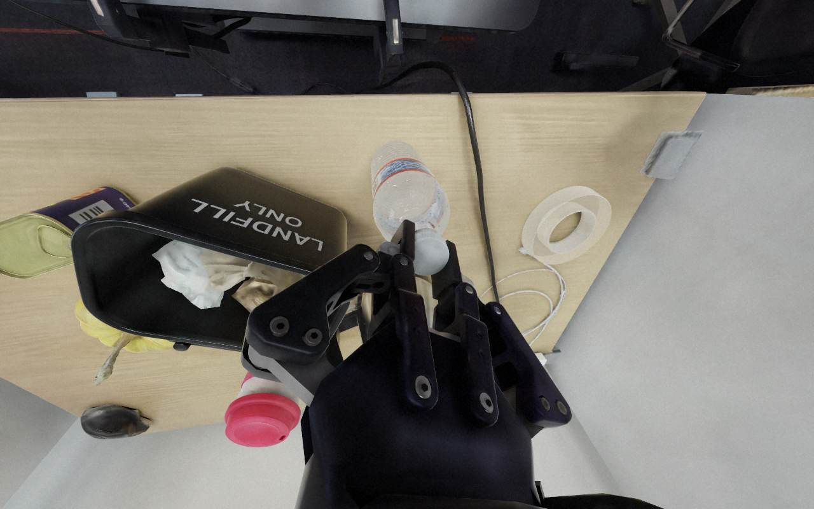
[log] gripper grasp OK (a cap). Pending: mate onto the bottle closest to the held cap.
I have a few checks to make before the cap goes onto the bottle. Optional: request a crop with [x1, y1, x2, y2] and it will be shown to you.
[350, 210, 450, 310]
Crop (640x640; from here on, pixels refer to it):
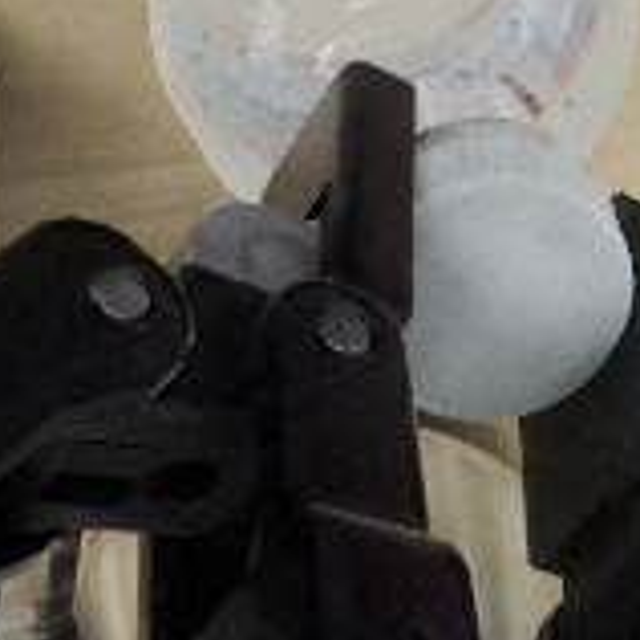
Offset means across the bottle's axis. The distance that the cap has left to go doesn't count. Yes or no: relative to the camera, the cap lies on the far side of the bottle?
No
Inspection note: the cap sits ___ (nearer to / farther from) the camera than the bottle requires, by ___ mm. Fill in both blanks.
Nearer to, 1.7 mm
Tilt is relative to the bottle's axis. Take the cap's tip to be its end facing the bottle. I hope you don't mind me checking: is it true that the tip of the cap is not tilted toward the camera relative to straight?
Yes
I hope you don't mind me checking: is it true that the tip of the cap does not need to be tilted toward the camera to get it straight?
No
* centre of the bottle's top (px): x=459, y=203
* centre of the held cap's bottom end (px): x=475, y=247
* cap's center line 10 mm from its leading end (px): x=491, y=294
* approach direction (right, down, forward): [-0.14, -0.58, 0.80]
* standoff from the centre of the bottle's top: 10.9 mm
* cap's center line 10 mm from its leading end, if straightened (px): x=495, y=305
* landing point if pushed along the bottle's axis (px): x=455, y=190
